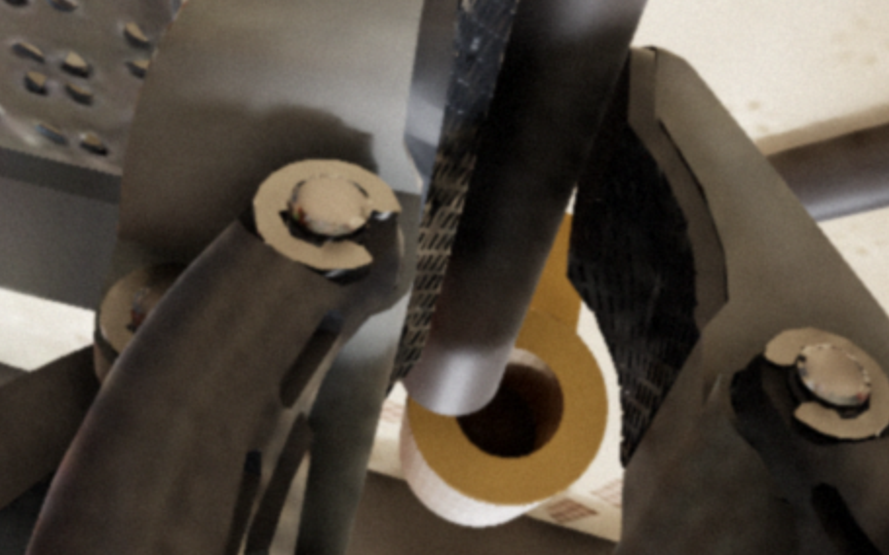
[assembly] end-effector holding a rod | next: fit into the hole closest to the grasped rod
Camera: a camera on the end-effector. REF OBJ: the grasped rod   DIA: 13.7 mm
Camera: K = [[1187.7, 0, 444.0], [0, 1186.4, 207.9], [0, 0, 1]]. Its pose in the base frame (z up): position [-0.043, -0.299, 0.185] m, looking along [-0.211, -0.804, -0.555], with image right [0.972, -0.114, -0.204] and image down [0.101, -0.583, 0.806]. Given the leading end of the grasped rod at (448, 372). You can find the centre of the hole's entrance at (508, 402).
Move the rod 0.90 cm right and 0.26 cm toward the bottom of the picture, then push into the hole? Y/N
No. Tilt the rod's rear end 6.7 deg left and 22.4 deg toward the bottom of the picture, pivoting on its leading end. Then make that move, and slide it straight in.
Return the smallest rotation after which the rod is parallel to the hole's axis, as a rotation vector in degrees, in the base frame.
[23, -6, 2]
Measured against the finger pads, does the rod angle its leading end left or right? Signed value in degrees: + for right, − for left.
-0.1
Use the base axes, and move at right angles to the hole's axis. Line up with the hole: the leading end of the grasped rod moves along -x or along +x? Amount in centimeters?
0.91 cm +x
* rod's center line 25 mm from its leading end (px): (485, 258)
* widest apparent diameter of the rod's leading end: 102 px
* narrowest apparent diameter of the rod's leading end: 85 px
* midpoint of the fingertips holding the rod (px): (539, 56)
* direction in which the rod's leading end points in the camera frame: [-0.17, 0.65, 0.74]
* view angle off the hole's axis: 11.0 deg
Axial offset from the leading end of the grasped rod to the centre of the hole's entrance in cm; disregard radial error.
Hard to tell when looking along the axis: probably 0.00 to 1.60 cm. A side view would help.
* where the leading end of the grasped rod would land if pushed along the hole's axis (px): (444, 383)
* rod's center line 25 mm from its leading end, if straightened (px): (462, 333)
